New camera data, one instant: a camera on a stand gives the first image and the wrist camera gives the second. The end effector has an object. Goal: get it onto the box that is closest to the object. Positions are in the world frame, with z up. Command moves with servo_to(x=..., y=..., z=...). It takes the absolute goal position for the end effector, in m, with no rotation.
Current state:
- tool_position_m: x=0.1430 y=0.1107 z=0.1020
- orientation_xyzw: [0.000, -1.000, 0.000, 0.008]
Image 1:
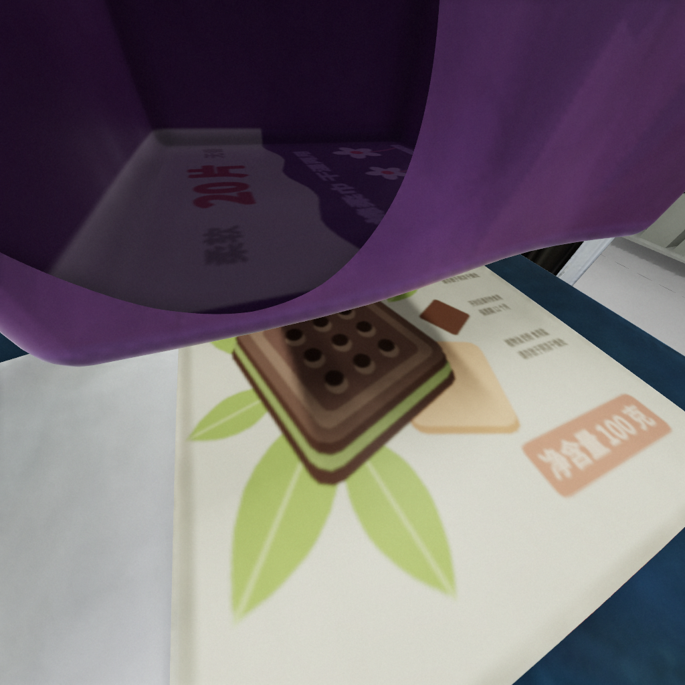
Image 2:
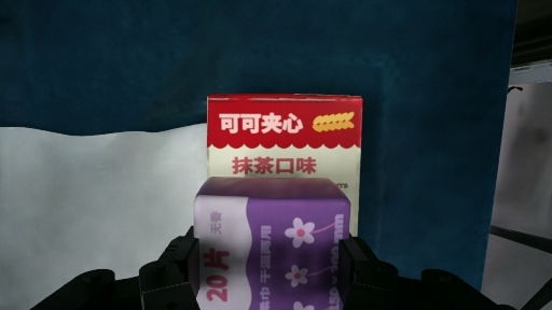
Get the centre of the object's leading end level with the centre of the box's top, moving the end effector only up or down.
servo_to(x=0.1430, y=0.1107, z=0.0724)
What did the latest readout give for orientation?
[0.000, -1.000, 0.000, 0.008]
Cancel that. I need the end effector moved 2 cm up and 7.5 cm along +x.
servo_to(x=0.2180, y=0.1107, z=0.1220)
